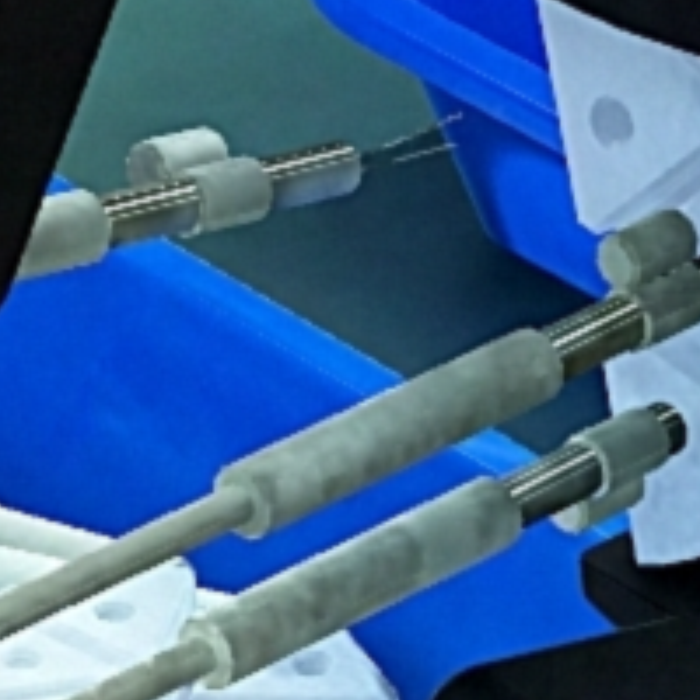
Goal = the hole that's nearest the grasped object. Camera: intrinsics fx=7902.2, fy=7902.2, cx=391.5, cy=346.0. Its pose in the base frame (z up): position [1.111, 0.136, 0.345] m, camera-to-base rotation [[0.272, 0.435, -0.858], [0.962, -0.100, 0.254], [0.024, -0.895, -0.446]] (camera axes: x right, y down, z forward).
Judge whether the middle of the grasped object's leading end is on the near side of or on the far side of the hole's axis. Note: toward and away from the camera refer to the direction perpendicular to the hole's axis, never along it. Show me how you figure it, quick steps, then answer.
Leading end at (458, 129), hole at (615, 123)
Gap along the axis ≈ 0.1 mm
Pushed straight in, it lands at (460, 129)
Its miss has a component of 144.5 px to the far side
Scale that way ≈ 10.87 px/mm
Offset = 144.5 / 10.87 = 13.3 mm
So: far side
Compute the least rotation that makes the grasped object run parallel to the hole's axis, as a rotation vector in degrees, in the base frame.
[7, 4, 2]
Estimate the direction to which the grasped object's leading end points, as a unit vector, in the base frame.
[-0.49, 0.86, -0.14]
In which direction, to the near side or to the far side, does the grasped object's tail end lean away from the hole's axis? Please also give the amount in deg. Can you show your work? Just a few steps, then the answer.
If it were straight, the grasped object would be seen about 47° from end-on
It's seen about 45° from end-on
Its tail end leans 47 - 45 = 2° to the near side, so its leading end points to the far side
So: 2° to the near side
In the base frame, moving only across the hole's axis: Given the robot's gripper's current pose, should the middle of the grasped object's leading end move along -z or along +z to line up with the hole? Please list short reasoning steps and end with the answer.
Move toward the bottom of the picture ≈ 3.6 mm, along [0.49, 0.30, -0.82]
Move to the far side ≈ -13.3 mm, along [-0.70, -0.43, -0.57]
z: 3.6 × -0.82 + -13.3 × -0.57 = 4.6 mm
So: +z
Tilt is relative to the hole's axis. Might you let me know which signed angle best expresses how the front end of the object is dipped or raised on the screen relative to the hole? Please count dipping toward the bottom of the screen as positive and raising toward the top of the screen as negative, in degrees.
+7°
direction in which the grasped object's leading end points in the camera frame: [0.69, -0.18, 0.70]
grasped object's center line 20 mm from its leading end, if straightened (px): (241, 223)
